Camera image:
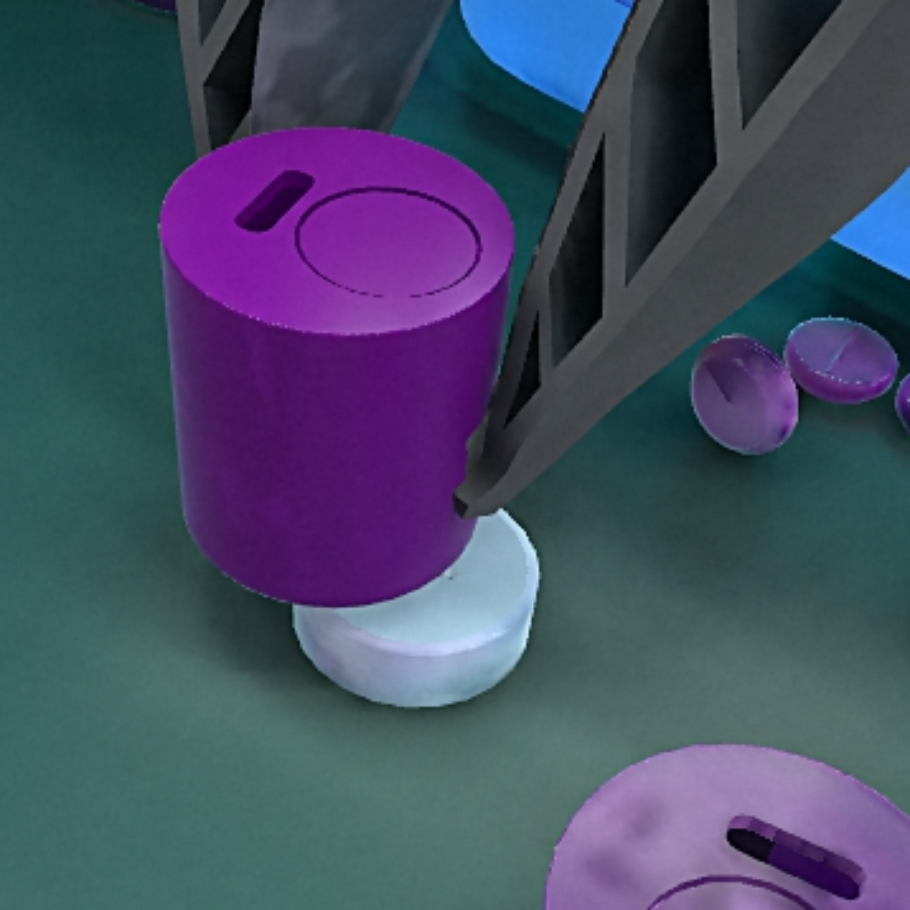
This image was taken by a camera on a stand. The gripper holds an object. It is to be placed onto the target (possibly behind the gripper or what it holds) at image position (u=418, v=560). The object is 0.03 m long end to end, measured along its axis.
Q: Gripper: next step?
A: Shift the object 8.4 mm right and 4.0 mm to the near side. Then push it straight on.

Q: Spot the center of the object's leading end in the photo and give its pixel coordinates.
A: (332, 498)

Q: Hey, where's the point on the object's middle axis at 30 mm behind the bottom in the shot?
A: (339, 222)

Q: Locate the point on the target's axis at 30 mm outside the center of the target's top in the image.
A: (449, 292)

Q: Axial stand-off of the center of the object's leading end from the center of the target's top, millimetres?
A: 3.1 mm

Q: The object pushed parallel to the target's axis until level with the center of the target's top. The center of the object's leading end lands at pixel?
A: (330, 522)

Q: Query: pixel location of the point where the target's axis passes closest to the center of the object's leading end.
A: (421, 536)

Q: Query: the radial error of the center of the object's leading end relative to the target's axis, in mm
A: 9.3 mm
